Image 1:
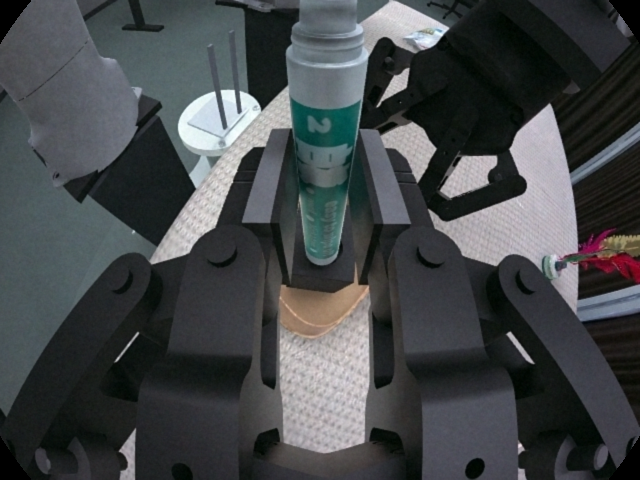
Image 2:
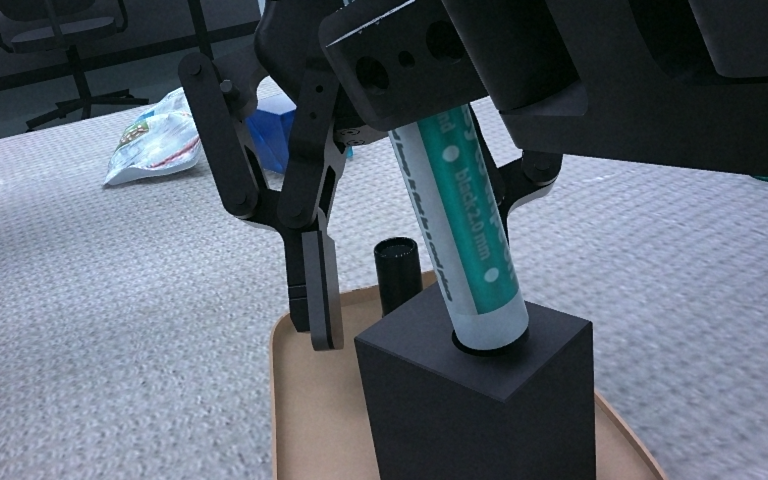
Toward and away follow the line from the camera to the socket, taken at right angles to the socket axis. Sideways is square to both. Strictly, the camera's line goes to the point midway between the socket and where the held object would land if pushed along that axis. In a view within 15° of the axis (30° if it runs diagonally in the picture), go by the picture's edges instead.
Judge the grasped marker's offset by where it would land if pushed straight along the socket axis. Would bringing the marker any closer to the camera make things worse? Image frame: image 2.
Yes
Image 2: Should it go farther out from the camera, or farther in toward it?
Farther out from the camera, 4.4 mm.
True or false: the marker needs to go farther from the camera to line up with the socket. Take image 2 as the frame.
True
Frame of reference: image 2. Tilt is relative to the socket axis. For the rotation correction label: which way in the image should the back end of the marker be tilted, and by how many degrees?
Right, 9.7°
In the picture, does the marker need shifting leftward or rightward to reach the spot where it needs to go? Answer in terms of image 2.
It needs shifting leftward.
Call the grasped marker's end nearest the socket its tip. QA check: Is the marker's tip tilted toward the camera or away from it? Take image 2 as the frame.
The tip is tilted 3.9° away from the camera.
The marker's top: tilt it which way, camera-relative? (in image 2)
Away from the camera.
